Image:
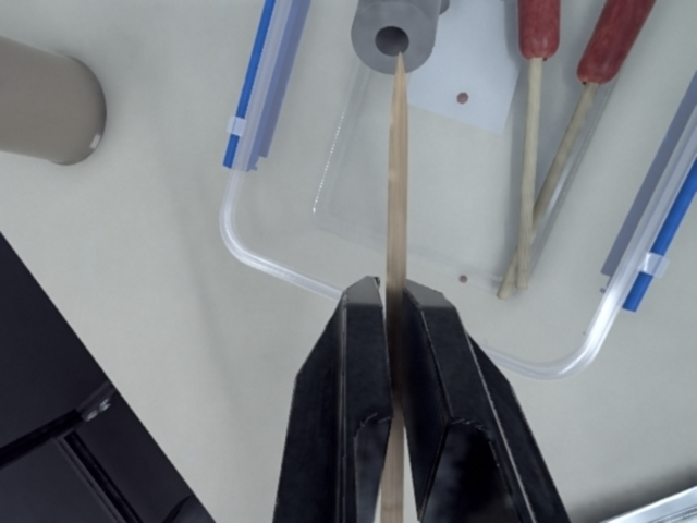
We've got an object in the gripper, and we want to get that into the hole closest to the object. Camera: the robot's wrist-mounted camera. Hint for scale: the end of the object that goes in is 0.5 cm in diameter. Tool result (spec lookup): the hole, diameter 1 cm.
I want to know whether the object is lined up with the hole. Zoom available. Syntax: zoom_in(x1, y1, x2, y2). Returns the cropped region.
zoom_in(310, 0, 470, 160)
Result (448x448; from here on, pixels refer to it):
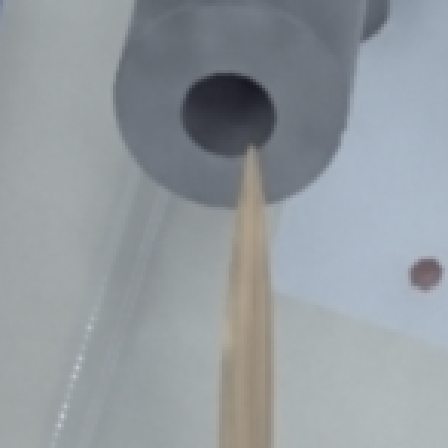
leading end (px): (252, 142)
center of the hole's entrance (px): (228, 116)
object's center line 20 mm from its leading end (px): (248, 327)
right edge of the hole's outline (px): (276, 125)
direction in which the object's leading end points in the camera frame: [0.04, -0.98, 0.19]
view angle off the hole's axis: 41°
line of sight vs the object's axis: 51°
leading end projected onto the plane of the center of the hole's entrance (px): (262, 90)
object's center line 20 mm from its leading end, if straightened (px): (221, 303)
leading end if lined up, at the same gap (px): (217, 167)
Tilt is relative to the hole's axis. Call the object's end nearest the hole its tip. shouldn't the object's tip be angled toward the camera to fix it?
no
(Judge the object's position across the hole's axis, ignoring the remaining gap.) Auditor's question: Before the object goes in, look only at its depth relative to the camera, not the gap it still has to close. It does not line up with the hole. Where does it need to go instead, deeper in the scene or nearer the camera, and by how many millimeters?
Deeper in the scene, 3.7 mm
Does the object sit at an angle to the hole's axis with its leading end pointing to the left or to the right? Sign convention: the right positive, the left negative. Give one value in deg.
-9
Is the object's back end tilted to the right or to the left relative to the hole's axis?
right
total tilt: 12°
